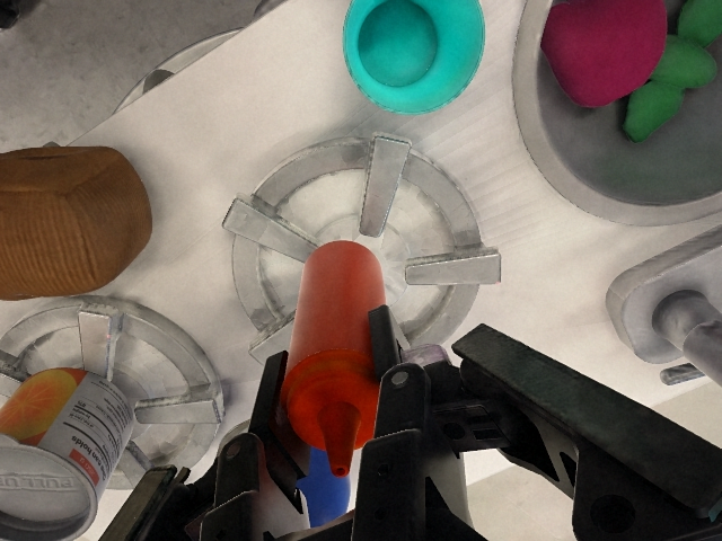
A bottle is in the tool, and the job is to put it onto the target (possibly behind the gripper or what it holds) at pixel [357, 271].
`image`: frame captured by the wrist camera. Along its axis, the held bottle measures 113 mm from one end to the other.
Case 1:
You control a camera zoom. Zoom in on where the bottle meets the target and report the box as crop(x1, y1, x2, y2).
crop(70, 121, 490, 541)
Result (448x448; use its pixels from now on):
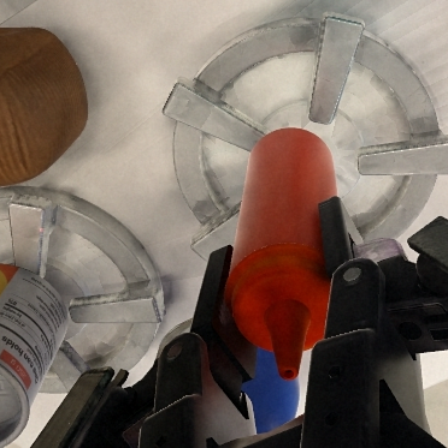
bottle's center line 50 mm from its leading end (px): (289,230)
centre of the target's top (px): (307,160)

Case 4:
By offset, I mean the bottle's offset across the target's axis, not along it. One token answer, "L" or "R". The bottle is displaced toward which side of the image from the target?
L

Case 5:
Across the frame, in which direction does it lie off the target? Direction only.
left
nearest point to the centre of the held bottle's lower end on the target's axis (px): (308,192)

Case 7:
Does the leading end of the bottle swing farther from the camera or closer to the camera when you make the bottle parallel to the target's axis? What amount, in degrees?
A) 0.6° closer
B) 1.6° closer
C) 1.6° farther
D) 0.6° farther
C
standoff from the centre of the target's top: 34.2 mm
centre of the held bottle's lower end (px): (290,166)
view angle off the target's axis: 23.2°
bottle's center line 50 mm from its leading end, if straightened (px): (288,226)

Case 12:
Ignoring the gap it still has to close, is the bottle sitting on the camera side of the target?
Yes

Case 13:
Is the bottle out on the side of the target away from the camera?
No
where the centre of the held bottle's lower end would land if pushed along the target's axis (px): (291,137)

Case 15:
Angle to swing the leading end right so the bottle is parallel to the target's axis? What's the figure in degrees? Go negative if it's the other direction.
0.4

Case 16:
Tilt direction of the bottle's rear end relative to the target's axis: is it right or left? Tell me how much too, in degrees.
right, 0.4°
